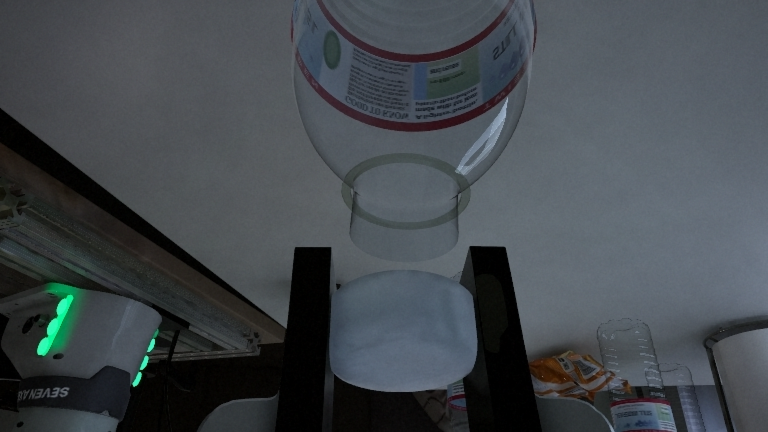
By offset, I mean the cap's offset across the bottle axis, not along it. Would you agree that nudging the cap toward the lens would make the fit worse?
No
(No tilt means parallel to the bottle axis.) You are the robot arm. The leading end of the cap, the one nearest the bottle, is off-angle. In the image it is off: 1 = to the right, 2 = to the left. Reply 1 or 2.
2
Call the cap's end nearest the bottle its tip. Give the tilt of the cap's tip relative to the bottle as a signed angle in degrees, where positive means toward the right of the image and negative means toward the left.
-4°
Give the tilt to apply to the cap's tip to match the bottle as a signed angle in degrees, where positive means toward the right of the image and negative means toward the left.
+4°
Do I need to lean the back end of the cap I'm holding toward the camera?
No.
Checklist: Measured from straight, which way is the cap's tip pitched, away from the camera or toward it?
The tip is pitched 7° away from the camera.
